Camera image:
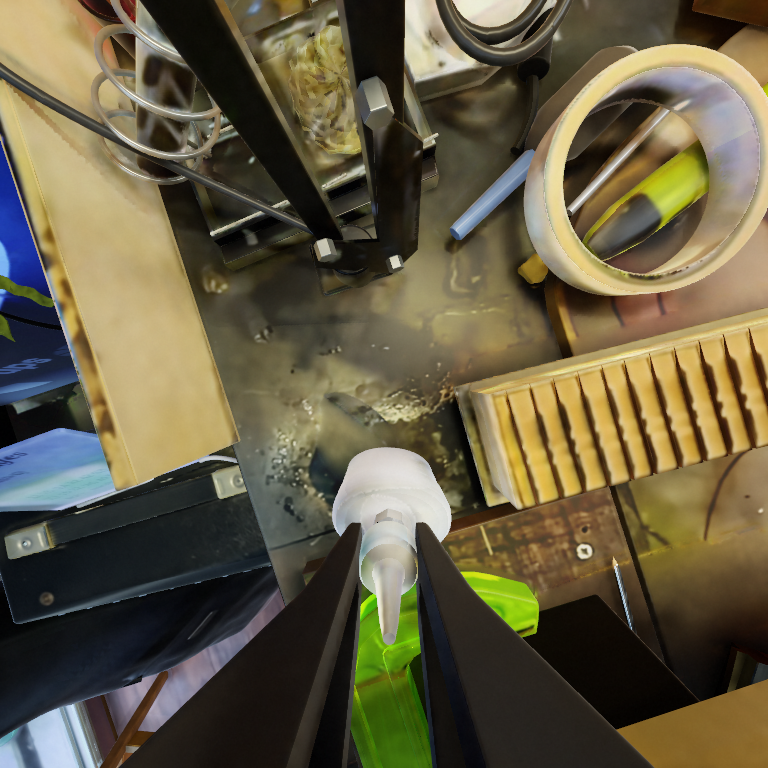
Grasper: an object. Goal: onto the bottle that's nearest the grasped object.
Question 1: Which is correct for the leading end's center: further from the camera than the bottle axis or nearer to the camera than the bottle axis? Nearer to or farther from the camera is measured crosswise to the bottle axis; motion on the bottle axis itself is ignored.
Nearer
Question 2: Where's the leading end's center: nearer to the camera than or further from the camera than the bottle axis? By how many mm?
Nearer, 2.7 mm
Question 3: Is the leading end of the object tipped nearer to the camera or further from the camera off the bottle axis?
Nearer
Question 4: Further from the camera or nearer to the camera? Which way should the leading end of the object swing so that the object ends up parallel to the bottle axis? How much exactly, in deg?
Further, 2°
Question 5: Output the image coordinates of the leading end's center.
(388, 548)
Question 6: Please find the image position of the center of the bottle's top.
(390, 535)
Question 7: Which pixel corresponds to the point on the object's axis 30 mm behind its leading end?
(389, 620)
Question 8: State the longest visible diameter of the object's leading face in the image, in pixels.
57 px
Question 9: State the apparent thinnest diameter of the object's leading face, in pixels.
55 px
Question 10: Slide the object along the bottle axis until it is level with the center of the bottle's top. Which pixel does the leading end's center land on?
(388, 527)
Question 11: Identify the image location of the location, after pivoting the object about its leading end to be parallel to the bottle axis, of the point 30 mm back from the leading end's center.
(387, 615)
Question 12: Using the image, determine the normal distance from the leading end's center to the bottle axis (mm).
2.7 mm
